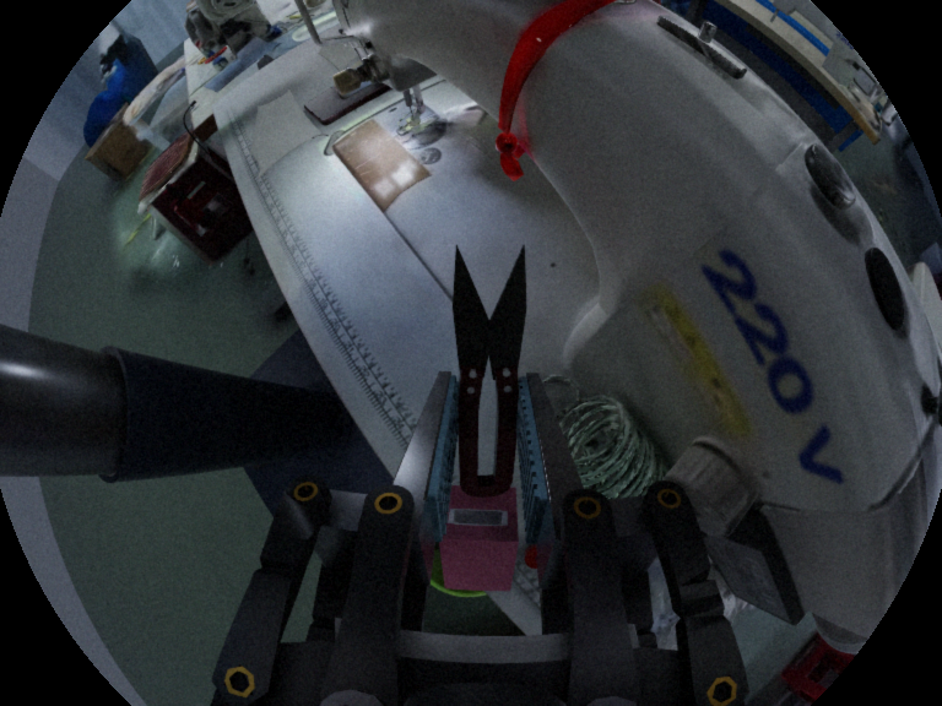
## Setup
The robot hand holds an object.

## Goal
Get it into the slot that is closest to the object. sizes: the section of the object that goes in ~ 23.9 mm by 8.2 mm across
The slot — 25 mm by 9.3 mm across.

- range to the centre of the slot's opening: 18.1 cm

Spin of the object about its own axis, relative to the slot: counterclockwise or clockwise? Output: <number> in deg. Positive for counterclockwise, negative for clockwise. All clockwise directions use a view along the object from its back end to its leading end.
7
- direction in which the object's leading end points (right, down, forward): [0.00, 0.91, 0.42]
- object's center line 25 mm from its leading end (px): (486,453)
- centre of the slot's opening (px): (478,517)

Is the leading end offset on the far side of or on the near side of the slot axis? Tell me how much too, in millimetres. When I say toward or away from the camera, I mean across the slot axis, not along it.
0 mm

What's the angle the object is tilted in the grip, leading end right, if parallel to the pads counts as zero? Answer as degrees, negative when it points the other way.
0
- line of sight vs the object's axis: 41°
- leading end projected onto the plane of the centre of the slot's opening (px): (484,517)
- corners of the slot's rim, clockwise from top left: (454,509), (502,511), (502,524), (452,522)
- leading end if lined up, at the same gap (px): (478,491)

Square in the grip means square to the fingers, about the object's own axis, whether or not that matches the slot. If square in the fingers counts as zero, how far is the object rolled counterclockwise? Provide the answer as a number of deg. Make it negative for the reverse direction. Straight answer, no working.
6

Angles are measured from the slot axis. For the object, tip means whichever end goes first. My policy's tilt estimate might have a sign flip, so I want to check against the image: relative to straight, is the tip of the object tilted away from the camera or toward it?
The tip is tilted away from the camera.

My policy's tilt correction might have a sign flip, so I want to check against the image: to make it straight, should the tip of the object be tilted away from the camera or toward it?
The tip should be tilted toward the camera.

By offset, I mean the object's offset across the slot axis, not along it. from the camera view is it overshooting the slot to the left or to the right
to the right

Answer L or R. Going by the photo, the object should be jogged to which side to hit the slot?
L
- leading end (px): (485,491)
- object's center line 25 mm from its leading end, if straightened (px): (486,451)
